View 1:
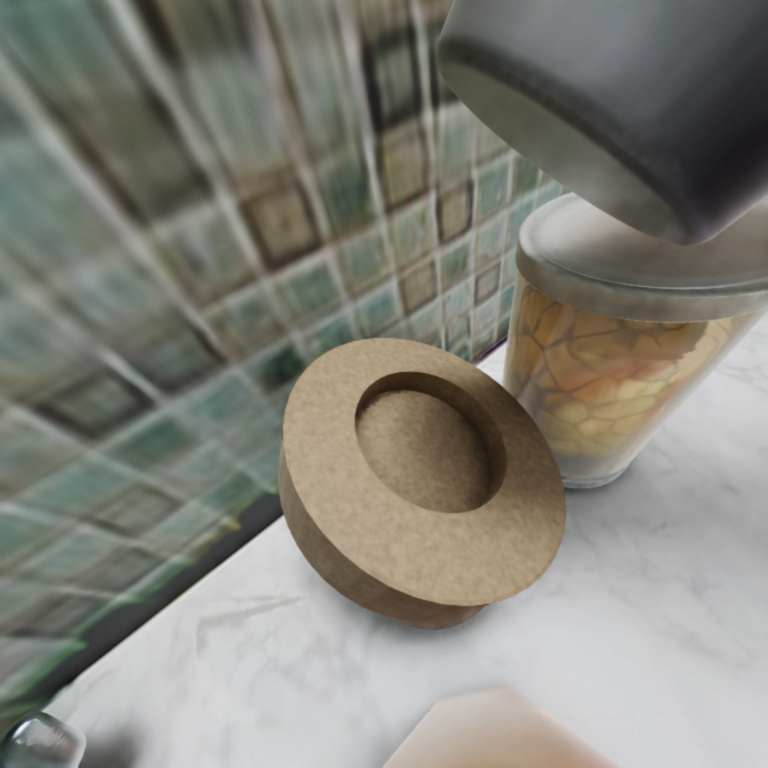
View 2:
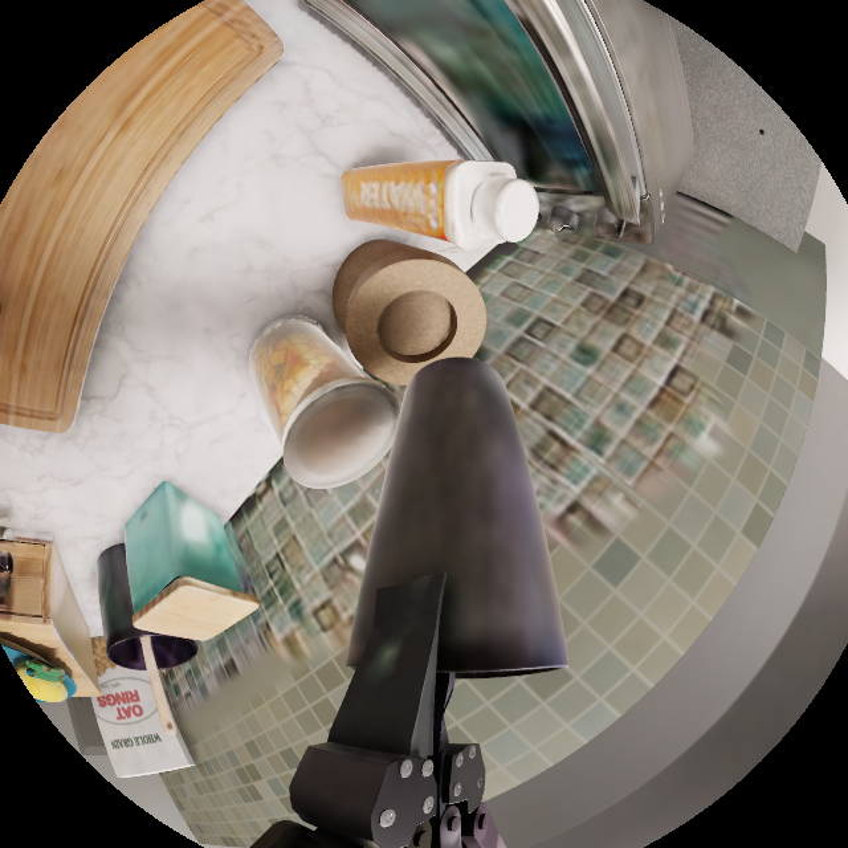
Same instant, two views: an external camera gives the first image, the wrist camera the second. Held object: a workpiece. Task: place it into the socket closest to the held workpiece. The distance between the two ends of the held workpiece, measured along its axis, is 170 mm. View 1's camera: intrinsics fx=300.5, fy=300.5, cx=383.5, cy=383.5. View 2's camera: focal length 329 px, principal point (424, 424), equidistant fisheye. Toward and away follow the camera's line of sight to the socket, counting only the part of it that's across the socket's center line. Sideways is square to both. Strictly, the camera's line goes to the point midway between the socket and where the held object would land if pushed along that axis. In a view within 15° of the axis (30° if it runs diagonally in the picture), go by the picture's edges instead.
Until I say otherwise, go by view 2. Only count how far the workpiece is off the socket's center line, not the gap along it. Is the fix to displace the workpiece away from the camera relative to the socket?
No
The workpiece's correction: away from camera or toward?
Toward the camera.
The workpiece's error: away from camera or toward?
Away from the camera.
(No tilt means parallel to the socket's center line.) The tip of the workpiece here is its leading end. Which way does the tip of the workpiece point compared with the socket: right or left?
Right
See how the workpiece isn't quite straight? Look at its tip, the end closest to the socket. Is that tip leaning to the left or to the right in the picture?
Right
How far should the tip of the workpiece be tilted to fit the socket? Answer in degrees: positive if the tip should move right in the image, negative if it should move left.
-11°
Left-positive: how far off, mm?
-11.4 mm
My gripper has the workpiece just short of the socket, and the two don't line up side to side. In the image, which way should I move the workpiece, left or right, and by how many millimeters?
Left, 11.4 mm
